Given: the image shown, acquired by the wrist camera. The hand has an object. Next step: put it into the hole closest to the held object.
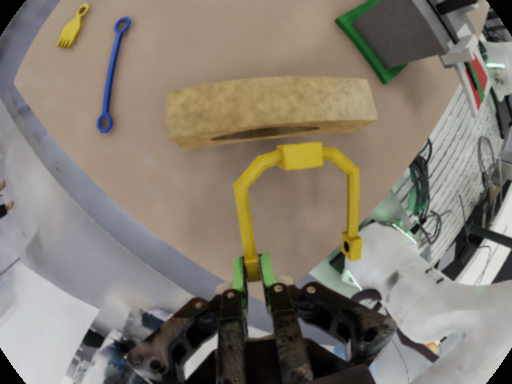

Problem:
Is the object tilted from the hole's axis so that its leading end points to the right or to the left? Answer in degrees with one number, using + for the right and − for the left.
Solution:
+2
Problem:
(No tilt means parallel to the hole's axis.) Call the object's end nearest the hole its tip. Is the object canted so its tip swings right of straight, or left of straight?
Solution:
Right
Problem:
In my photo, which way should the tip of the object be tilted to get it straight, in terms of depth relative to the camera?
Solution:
Away from the camera
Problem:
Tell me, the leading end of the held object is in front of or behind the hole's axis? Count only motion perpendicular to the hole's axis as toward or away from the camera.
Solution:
In front
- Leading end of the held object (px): (297, 143)
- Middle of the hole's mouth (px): (266, 132)
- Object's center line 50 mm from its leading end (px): (303, 213)
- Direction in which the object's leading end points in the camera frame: [-0.12, -0.97, -0.22]
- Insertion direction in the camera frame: [-0.13, -0.99, -0.02]
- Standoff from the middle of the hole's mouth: 14 mm
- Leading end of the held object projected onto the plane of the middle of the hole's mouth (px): (294, 124)
